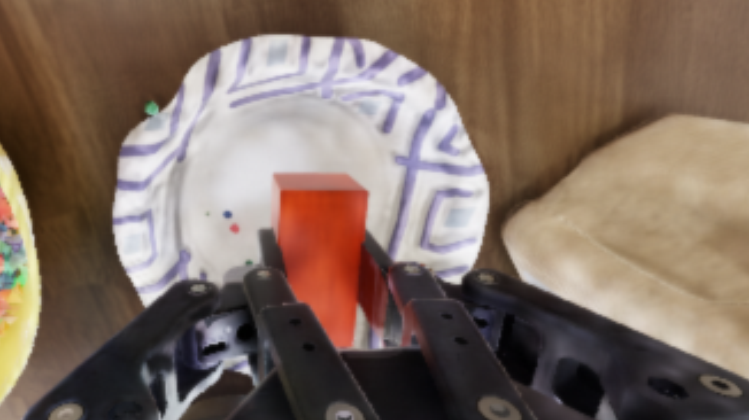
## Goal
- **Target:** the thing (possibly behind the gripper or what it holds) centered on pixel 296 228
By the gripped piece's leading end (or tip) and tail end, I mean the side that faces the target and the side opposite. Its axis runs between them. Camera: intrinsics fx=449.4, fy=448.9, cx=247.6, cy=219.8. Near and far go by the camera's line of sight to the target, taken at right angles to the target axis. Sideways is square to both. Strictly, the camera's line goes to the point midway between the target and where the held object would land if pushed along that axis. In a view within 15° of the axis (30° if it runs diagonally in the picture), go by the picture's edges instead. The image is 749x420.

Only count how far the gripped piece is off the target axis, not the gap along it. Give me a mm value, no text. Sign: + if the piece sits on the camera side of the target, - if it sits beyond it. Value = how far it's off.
-6
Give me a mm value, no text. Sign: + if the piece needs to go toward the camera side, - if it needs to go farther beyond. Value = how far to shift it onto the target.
6
